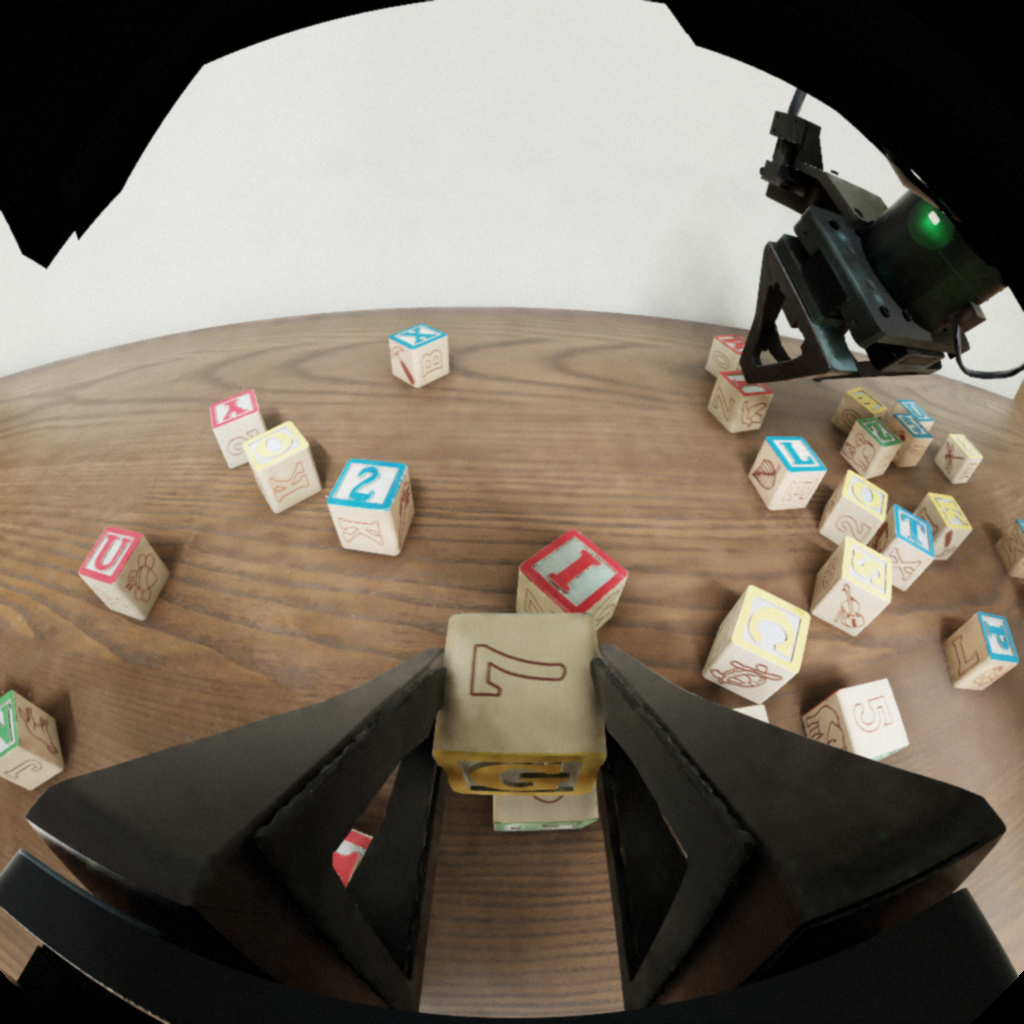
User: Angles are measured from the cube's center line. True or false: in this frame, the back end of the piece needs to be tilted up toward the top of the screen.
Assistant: False

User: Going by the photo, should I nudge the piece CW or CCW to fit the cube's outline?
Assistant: Nudge it 2° CCW.

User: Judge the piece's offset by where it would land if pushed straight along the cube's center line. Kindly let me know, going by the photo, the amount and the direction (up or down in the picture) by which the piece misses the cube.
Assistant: Up, 4 mm

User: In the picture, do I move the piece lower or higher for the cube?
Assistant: Move it lower in the picture.

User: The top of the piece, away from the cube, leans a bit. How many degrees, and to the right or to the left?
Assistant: 4° to the left

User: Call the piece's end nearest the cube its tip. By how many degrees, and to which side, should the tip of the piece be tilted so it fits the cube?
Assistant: 4° to the left

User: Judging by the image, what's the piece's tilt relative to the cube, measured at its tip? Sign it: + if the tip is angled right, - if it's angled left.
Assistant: 4°

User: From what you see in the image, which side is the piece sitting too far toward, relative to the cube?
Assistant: The left

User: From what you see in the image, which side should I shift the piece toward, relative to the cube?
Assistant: The right
